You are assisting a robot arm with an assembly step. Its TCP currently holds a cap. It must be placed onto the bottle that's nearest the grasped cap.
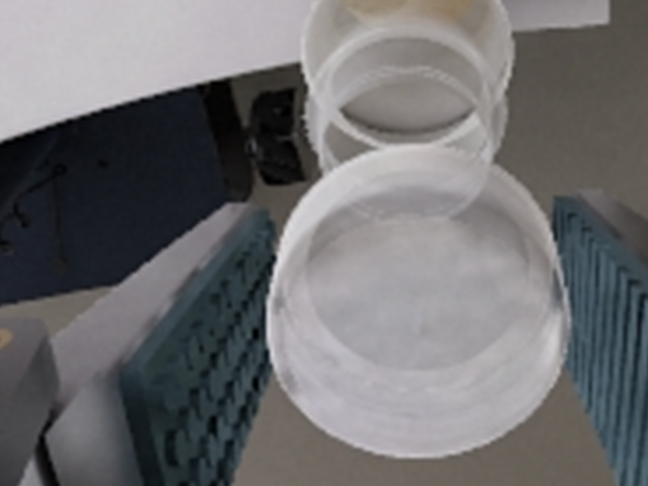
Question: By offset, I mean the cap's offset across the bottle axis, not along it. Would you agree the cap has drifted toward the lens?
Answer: No
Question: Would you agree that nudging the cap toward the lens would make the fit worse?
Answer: No
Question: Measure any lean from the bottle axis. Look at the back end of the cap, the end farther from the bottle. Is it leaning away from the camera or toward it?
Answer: Toward it
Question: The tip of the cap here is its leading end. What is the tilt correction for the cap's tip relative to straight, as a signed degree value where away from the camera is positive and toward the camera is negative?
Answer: -12°
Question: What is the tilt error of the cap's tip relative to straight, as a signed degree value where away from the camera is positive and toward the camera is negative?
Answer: +12°
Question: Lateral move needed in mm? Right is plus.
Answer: -1.7 mm
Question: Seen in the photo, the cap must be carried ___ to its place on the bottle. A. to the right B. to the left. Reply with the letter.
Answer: B
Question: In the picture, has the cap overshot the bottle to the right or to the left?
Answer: It has overshot to the right.
